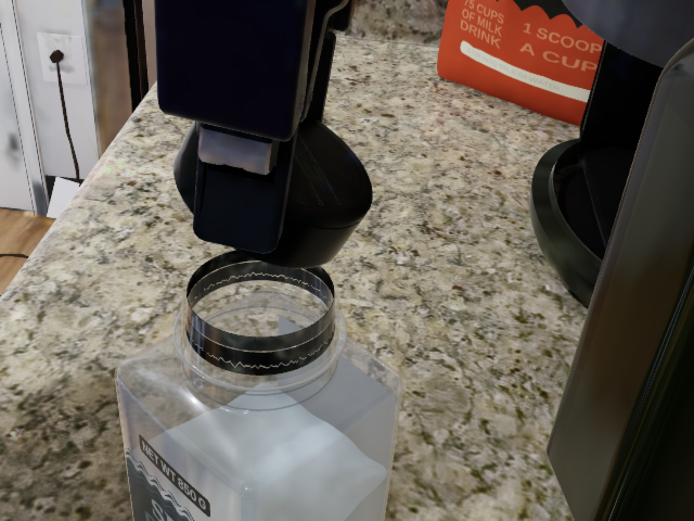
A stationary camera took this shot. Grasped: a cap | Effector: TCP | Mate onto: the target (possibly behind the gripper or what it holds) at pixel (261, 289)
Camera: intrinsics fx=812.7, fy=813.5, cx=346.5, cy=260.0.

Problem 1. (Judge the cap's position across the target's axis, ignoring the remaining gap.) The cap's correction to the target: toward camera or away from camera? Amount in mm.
Toward camera, 2 mm.

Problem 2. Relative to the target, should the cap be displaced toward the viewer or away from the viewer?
Toward the viewer

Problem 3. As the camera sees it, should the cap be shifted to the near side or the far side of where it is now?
the near side

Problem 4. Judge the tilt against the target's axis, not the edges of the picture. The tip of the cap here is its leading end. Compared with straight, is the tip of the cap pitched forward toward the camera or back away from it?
The tip is pitched back away from the camera.

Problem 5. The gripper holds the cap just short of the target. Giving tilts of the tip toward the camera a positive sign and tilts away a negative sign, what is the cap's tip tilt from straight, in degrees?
-6°

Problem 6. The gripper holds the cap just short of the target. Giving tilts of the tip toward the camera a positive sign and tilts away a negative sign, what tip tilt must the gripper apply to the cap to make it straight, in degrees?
+6°

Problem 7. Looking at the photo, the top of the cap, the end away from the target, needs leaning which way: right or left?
left

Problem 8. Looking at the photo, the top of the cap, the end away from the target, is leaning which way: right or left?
right
